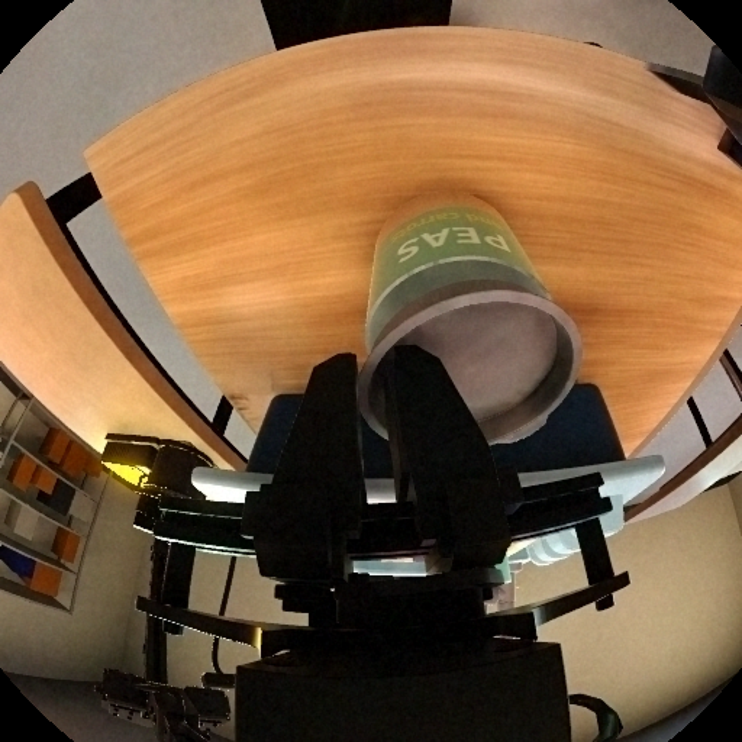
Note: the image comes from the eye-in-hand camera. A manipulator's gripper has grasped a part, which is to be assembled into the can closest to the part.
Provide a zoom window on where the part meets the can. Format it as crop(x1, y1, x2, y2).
crop(290, 140, 600, 450)
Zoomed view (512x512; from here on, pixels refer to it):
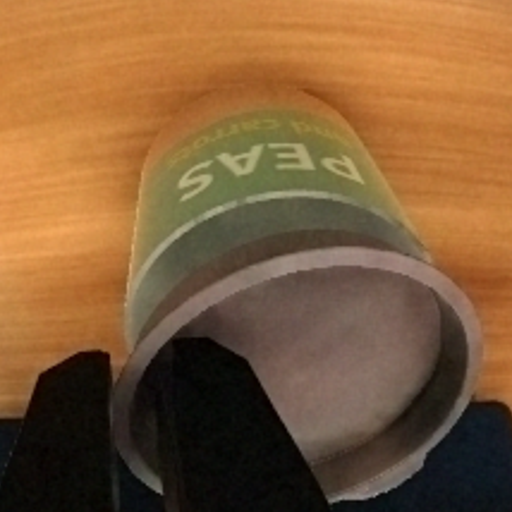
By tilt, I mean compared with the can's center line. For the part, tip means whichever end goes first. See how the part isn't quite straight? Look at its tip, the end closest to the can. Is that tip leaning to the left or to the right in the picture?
Left
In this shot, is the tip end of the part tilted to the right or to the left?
It's tilted to the left.
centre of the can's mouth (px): (286, 333)
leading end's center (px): (293, 371)
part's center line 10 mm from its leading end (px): (307, 413)
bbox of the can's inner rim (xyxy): [129, 196, 435, 425]
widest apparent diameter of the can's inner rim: 308 px
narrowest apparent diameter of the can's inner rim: 226 px
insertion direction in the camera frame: [0.07, -0.76, 0.65]
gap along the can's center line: 9.7 mm
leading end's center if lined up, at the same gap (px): (292, 371)
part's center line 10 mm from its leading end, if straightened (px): (300, 415)
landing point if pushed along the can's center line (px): (287, 334)
